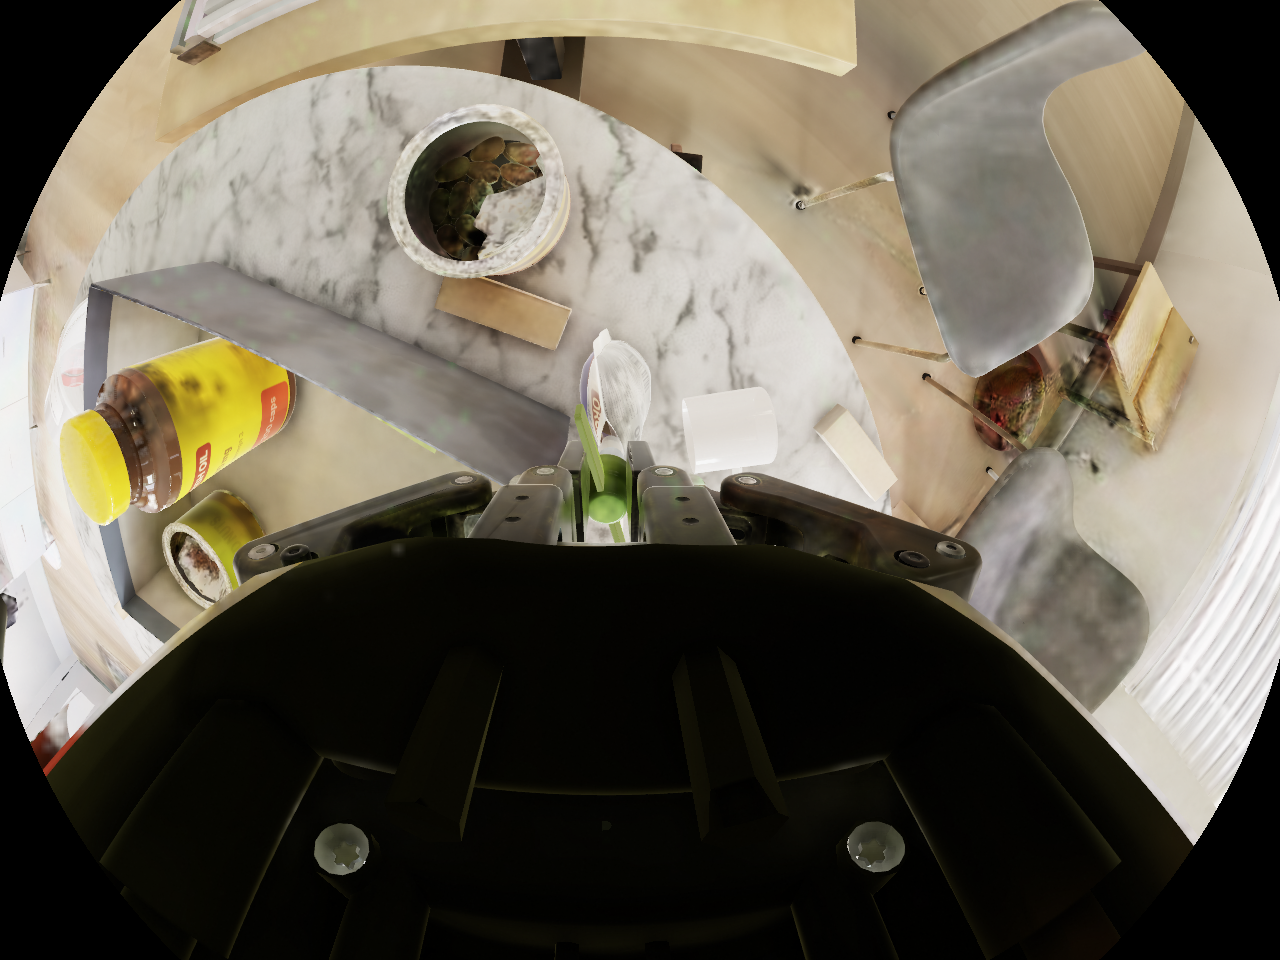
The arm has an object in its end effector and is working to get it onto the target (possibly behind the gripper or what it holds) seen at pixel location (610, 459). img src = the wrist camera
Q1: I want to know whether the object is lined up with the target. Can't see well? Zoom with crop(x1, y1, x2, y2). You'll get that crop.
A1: crop(570, 430, 680, 540)
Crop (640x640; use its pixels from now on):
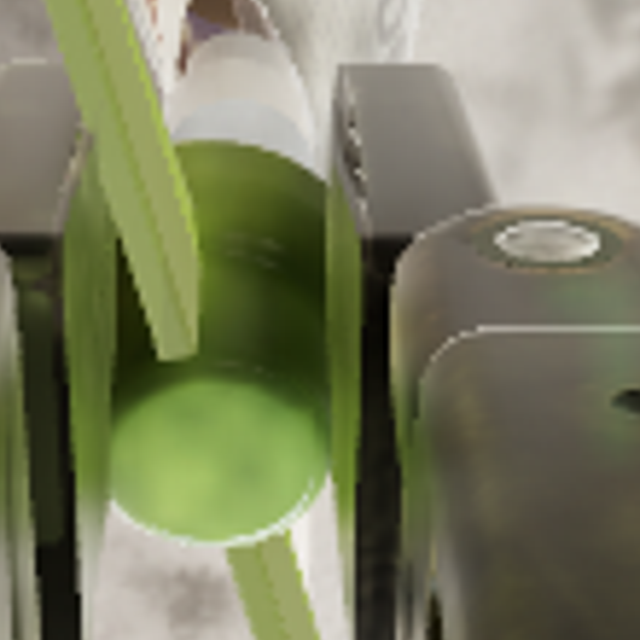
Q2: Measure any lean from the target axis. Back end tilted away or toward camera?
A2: away
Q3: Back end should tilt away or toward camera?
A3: toward
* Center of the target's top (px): [236, 172]
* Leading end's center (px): [212, 246]
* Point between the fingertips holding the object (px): [213, 240]
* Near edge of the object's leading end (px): [207, 122]
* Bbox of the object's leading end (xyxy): [68, 124, 357, 361]
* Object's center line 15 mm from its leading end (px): [208, 401]
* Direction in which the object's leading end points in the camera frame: [-0.04, -0.58, 0.82]
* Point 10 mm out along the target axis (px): [239, 237]
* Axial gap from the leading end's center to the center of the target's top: 10.8 mm
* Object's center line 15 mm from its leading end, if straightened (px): [214, 360]
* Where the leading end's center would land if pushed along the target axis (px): [211, 176]
